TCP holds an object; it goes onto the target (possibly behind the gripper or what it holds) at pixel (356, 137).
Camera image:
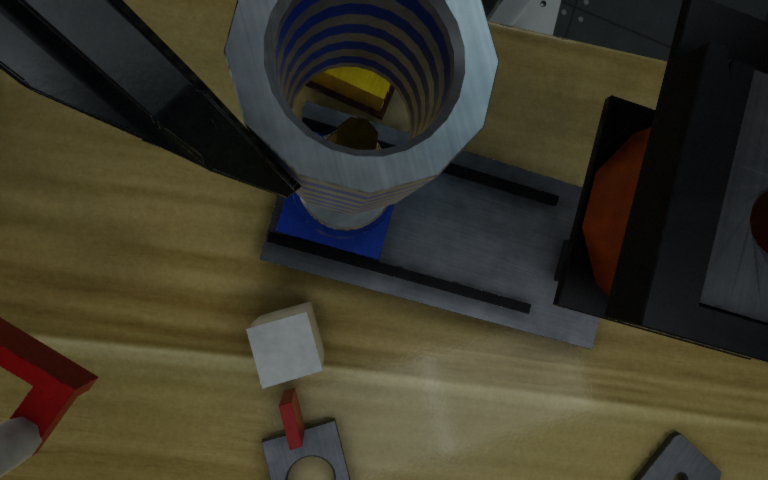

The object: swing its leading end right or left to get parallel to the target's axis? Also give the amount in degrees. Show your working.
Leading end at [350, 127]
30 mm back along its center line: [360, 86]
If it were straight, that would be at [357, 86]
The difference has a component of 3.1 px right
At about 4.94 px/mm, that's 3.1 / 4.94 = 0.6 mm
Its upper end leans asin(0.6 / 30) = 1° that way, so its leading end points left
Final answer: 1° right

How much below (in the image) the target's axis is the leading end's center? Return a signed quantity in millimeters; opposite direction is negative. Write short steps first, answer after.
Leading end at [350, 127], target at [356, 137]
Gap along the axis ≈ 3.0 mm
Pushed straight on, it lands at [350, 130]
Its miss has a component of 7.1 px up in the image
Scale that way ≈ 3.6 px/mm
Offset = 7.1 / 3.6 = 2.0 mm
Final answer: -2.0

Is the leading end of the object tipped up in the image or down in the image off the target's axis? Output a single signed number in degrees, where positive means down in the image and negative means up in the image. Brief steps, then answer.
Leading end at [350, 127]
30 mm back along its center line: [360, 86]
If it were straight, that would be at [357, 86]
The difference has a component of 0.5 px up in the image
At about 4.9 px/mm, that's 0.5 / 4.9 = 0.1 mm
Its upper end leans asin(0.1 / 30) = 0° that way
Final answer: 0
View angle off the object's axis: 16°
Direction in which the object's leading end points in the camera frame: [-0.14, 0.03, 0.99]
